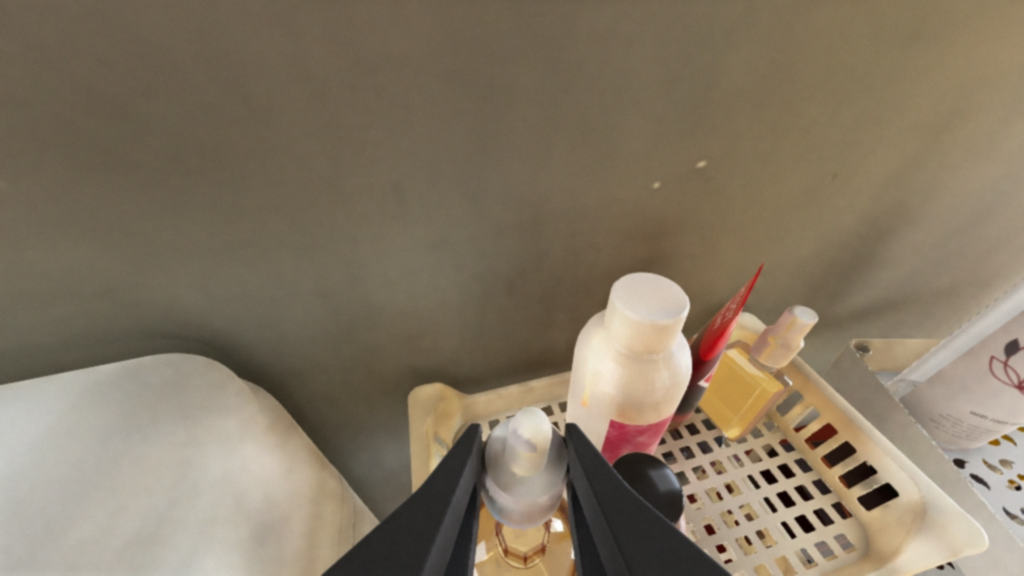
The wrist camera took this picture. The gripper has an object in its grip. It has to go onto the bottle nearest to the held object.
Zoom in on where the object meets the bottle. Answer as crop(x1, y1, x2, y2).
crop(410, 346, 640, 576)
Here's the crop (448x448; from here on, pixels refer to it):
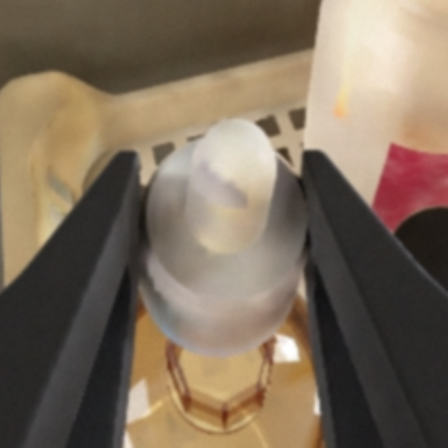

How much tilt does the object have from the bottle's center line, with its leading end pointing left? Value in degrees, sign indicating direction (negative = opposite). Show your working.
Leading end at (218, 263)
30 mm back along its center line: (218, 169)
If it were straight, that would be at (217, 166)
The difference has a component of 1.3 px right
At about 8.15 px/mm, that's 1.3 / 8.15 = 0.2 mm
Its rear end leans asin(0.2 / 30) = 0° that way
Final answer: 0

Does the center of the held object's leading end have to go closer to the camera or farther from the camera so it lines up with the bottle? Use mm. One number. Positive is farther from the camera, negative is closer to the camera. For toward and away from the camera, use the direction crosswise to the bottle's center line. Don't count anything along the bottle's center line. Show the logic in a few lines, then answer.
Leading end at (218, 263), bottle at (219, 343)
Gap along the axis ≈ 32.2 mm
Pushed straight on, it lands at (218, 333)
Its miss has a component of 10.7 px farther from the camera
Scale that way ≈ 6.34 px/mm
Offset = 10.7 / 6.34 = 1.7 mm
Final answer: -1.7

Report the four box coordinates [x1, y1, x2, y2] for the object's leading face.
[137, 183, 298, 357]

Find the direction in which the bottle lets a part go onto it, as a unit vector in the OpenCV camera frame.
[0.02, 0.75, 0.66]
